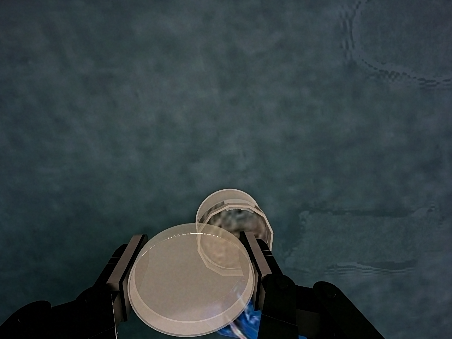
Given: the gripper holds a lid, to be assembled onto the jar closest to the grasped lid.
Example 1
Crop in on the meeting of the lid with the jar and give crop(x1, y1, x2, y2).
crop(90, 89, 340, 339)
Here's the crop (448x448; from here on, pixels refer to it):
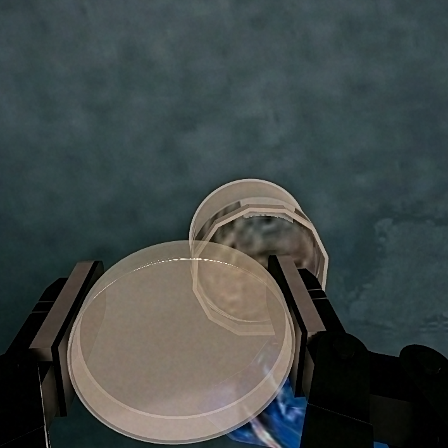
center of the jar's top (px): (261,273)
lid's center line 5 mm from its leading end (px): (185,349)
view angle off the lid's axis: 41°
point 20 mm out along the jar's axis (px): (272,304)
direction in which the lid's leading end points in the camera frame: [-0.12, -0.24, 0.96]
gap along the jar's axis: 33 mm

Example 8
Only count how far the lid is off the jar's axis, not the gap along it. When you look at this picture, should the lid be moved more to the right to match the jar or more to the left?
right

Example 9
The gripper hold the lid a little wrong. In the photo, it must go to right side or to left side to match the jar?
Right side

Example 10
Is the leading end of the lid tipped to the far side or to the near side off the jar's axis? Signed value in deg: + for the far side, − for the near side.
-6

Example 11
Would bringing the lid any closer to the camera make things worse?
Yes

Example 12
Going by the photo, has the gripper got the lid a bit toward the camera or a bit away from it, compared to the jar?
A bit toward the camera, 4 mm.
